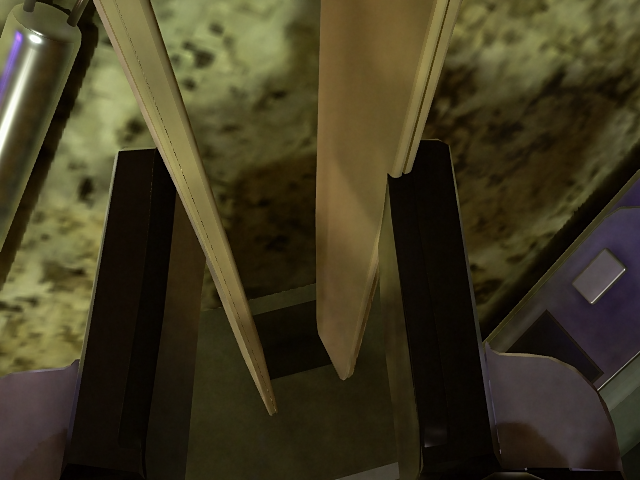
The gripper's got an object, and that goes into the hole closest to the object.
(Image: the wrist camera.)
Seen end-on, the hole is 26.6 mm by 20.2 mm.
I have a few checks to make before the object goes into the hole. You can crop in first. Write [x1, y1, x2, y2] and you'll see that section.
[130, 190, 420, 480]
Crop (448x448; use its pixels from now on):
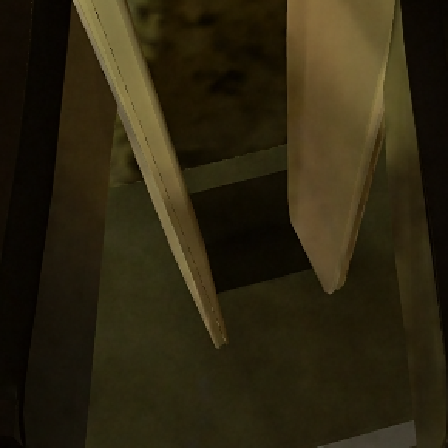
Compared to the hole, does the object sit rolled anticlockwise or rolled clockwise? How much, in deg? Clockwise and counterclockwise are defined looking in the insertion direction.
11 deg anticlockwise
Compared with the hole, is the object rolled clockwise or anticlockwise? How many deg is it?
11 deg anticlockwise
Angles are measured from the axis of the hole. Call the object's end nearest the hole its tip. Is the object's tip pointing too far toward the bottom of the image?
No
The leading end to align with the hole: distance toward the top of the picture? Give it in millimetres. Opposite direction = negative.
11
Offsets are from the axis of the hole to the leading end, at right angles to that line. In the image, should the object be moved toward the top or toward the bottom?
Top
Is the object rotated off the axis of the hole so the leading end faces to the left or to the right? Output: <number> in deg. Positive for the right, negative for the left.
0
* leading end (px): [259, 279]
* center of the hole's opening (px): [254, 229]
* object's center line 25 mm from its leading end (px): [257, 252]
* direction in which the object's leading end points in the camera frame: [-0.01, 0.34, 0.94]
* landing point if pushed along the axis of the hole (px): [260, 286]
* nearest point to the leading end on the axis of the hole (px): [253, 221]
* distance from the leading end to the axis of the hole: 11 mm
